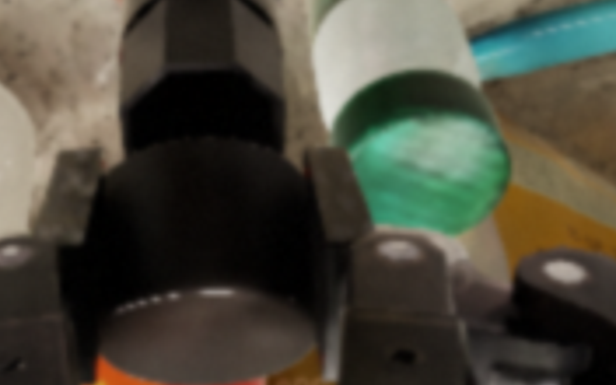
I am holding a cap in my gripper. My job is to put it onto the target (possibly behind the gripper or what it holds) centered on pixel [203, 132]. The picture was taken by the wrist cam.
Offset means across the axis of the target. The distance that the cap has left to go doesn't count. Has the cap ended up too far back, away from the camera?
Yes
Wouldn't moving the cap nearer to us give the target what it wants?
Yes
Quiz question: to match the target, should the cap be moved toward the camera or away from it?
Toward it
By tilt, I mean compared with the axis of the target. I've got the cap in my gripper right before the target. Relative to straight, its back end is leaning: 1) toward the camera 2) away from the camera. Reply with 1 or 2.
2
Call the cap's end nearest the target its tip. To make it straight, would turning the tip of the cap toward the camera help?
No
